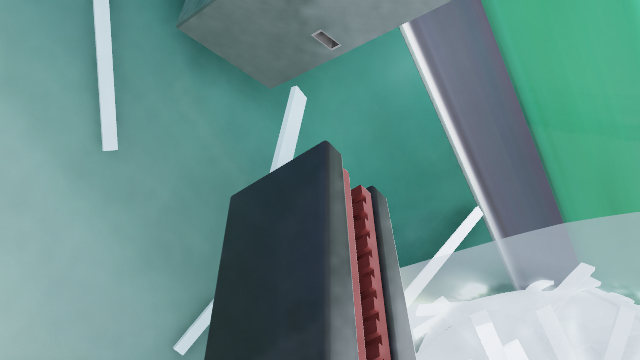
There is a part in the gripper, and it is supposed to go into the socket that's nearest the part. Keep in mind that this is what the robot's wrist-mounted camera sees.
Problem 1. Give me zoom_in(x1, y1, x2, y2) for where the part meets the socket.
zoom_in(170, 0, 440, 270)
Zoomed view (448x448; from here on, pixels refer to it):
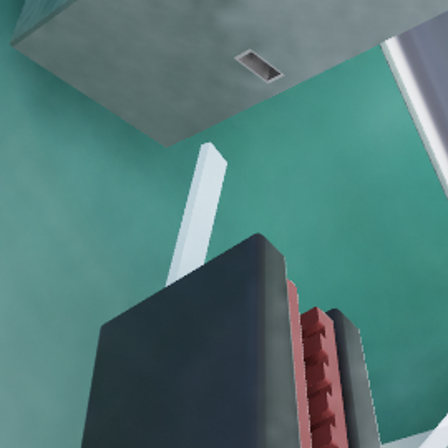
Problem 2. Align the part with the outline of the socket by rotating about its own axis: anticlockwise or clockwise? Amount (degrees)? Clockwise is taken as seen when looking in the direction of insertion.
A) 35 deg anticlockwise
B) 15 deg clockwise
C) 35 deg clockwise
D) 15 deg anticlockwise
D
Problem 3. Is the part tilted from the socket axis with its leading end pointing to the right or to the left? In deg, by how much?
1 deg left
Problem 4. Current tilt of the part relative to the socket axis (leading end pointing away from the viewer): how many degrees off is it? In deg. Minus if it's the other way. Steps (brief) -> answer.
If it were straight, the part would be seen about 58° from end-on
It's seen about 47° from end-on
Its tail end leans 58 - 47 = 11° toward the viewer, so its leading end points away from the viewer
Final answer: 11
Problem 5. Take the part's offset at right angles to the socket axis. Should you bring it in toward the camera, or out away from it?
Out away from it
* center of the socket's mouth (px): [259, 66]
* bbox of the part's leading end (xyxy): [201, 141, 227, 165]
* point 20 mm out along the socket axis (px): [229, 179]
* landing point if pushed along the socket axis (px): [247, 32]
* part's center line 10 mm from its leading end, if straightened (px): [197, 217]
